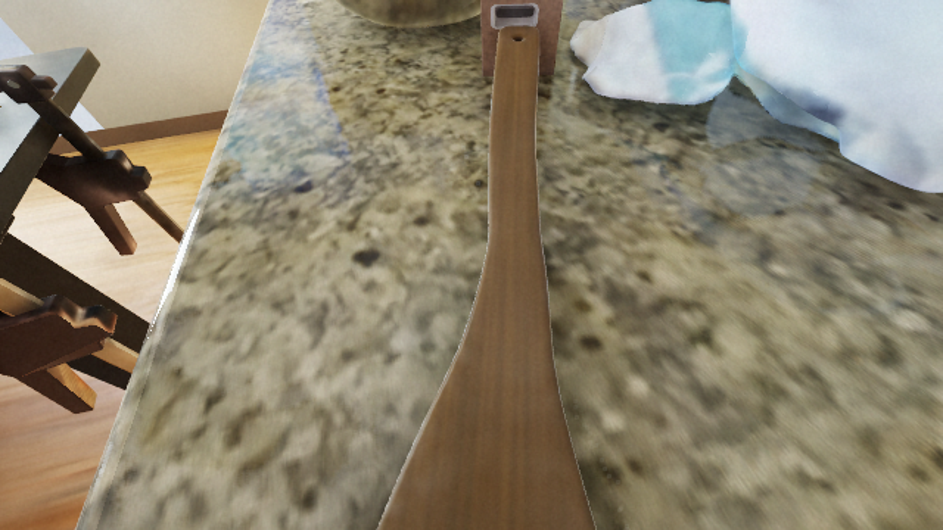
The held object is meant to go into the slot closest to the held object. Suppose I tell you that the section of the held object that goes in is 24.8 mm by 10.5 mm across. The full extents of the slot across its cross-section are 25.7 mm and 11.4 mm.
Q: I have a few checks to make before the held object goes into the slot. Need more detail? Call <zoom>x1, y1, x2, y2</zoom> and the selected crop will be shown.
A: <zoom>460, 0, 610, 150</zoom>
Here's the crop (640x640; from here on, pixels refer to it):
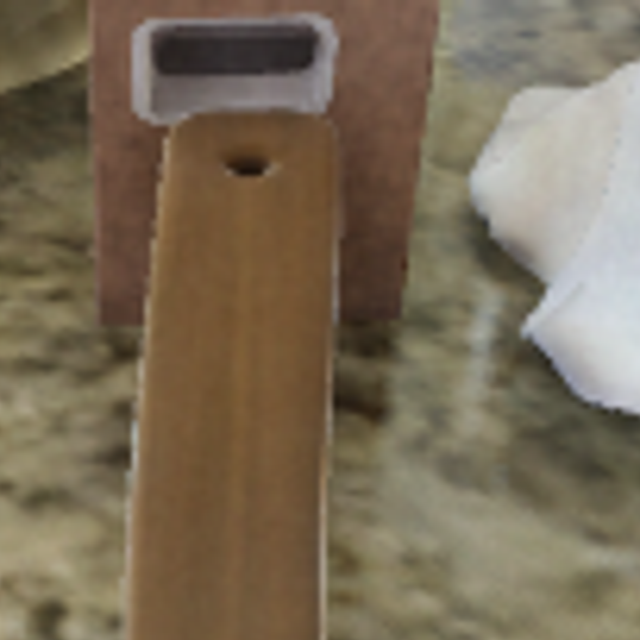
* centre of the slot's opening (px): (232, 71)
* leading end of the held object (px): (251, 141)
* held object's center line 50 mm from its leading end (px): (245, 320)
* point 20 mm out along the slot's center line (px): (231, 121)
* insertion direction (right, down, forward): [0.09, -0.78, 0.62]
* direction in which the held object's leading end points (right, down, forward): [0.09, -0.83, 0.55]
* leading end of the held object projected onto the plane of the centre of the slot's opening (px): (251, 126)
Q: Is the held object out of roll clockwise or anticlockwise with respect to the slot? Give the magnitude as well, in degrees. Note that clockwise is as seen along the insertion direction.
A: clockwise, 1 deg
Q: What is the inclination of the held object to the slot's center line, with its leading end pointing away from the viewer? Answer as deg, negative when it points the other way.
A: -4
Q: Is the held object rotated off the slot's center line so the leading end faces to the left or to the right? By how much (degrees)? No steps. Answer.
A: right, 1 deg
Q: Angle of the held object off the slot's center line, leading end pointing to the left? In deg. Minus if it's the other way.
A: -1
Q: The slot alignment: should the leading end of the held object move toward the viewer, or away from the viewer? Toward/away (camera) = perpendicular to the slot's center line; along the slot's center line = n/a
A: toward
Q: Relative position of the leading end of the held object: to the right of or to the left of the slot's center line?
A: right
